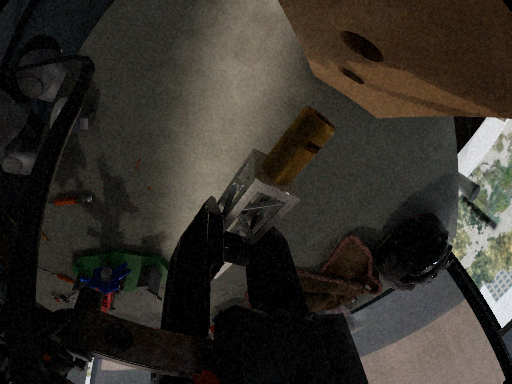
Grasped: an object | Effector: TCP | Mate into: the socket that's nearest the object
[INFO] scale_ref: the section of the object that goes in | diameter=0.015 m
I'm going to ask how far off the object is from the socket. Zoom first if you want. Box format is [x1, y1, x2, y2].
[150, 0, 430, 280]
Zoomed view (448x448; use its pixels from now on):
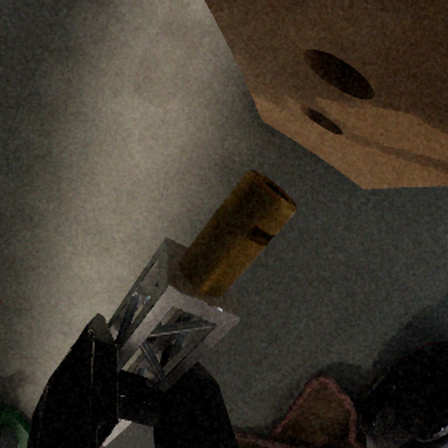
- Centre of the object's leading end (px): (274, 187)
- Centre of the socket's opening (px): (338, 75)
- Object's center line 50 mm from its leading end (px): (164, 321)
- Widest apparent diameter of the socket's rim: 83 px
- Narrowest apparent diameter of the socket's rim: 27 px
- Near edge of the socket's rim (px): (345, 62)
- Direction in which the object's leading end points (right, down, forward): [0.52, -0.64, -0.57]
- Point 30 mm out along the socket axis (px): (272, 178)
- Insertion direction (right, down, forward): [0.48, -0.76, -0.45]
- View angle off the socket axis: 69 degrees
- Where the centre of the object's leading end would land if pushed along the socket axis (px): (342, 81)
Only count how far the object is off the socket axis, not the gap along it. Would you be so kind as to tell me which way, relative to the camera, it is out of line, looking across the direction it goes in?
Away from the camera
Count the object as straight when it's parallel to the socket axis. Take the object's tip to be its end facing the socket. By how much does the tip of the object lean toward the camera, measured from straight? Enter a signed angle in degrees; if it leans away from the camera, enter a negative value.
8°
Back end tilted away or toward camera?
away
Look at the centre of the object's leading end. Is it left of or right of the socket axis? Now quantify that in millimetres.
Right, 1.6 mm
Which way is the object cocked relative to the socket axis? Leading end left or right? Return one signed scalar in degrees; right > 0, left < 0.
6
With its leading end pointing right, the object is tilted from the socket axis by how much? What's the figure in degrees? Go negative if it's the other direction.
6
